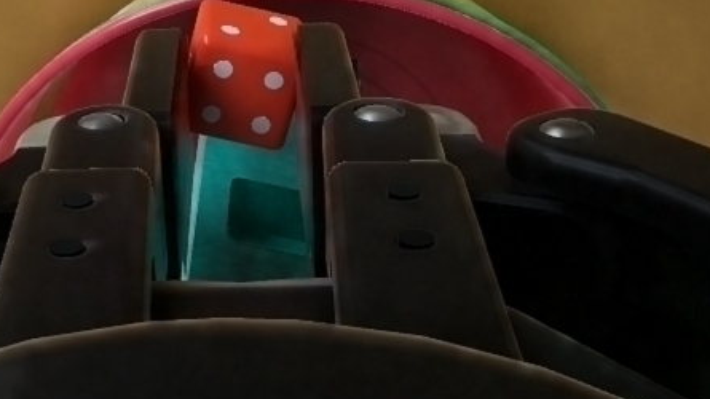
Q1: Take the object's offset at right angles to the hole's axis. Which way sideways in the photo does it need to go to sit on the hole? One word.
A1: right
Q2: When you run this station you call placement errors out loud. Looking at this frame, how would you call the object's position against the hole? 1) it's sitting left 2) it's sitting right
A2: 1
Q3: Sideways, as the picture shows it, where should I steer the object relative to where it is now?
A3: Further right
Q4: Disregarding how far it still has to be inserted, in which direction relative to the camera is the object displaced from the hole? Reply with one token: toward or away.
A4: toward
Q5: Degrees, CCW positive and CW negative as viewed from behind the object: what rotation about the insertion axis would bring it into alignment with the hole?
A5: -3°
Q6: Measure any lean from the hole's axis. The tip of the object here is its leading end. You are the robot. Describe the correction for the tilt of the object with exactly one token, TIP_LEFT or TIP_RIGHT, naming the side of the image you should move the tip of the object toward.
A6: TIP_RIGHT
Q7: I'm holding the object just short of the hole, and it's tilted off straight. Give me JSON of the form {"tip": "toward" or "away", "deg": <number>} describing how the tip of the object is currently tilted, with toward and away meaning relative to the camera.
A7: {"tip": "toward", "deg": 3}
